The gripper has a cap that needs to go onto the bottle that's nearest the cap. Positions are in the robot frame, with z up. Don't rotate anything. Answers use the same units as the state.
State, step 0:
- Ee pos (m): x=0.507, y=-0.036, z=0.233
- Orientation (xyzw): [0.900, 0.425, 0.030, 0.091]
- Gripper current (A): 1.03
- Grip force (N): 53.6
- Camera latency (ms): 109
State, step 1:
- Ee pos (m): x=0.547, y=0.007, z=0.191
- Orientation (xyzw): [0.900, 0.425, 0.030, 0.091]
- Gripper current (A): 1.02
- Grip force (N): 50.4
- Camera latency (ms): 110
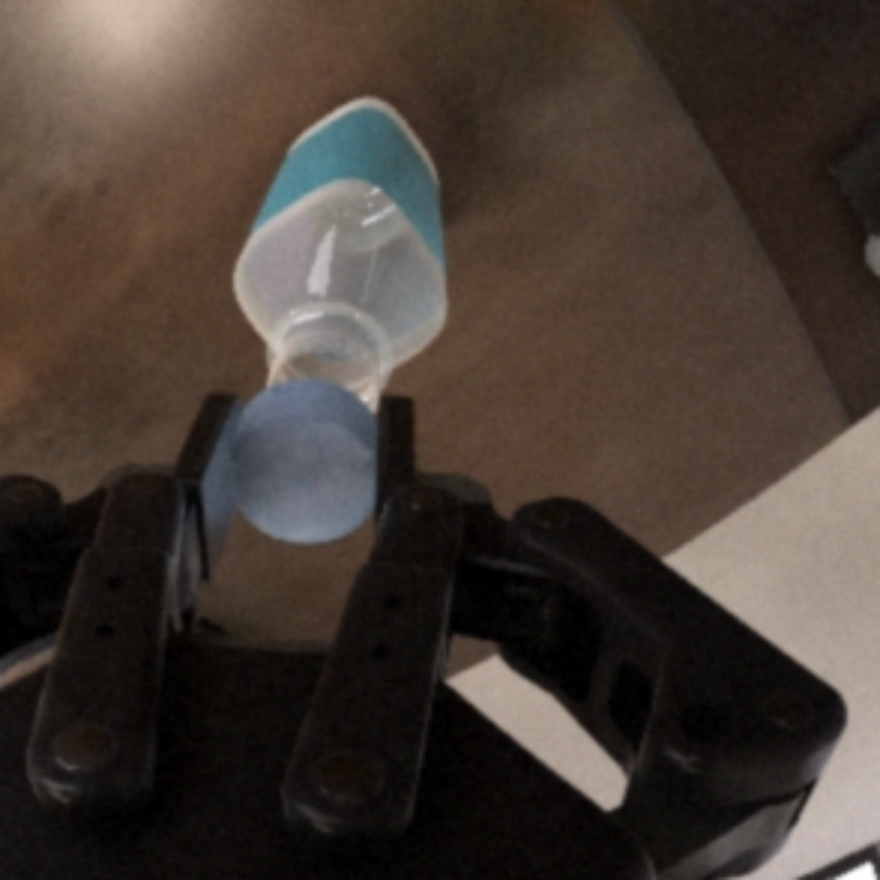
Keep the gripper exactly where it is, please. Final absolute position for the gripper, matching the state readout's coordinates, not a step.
x=0.547, y=0.007, z=0.191
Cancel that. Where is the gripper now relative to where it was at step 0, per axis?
x=0.040, y=0.043, z=-0.042
